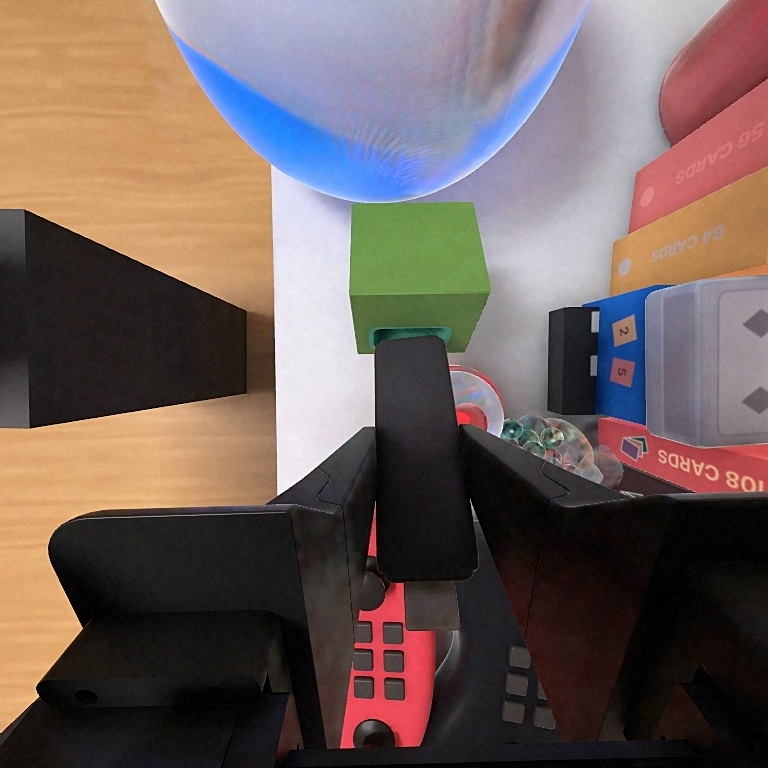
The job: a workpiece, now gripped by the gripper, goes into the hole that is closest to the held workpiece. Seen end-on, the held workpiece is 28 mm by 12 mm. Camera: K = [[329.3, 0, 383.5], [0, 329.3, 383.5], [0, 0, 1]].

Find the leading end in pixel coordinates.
[409, 343]
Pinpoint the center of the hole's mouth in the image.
[409, 338]
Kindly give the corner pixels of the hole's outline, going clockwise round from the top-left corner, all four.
[373, 329], [448, 327], [442, 347], [374, 348]
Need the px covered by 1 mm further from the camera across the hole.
1.2
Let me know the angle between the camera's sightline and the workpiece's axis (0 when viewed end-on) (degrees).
51
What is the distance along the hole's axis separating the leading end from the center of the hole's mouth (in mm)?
8.5
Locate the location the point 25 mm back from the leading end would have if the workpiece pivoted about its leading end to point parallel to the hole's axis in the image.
[413, 400]
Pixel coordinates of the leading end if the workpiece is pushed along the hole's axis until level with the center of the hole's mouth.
[408, 326]
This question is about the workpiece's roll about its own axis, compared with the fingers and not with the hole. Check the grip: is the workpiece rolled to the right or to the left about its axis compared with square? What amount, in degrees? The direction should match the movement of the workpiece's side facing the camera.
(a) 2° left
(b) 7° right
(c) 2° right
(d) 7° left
d
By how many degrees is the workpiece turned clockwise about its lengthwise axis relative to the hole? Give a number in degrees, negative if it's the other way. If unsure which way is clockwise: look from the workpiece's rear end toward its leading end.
-8
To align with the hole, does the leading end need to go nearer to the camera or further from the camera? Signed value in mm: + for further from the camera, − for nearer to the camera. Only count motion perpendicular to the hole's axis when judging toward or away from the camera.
9.4
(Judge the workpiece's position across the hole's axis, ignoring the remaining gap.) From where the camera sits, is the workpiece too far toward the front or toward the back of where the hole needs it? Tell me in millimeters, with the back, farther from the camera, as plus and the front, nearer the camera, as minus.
-9.4 mm
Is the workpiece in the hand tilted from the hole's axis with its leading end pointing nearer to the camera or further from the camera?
Further
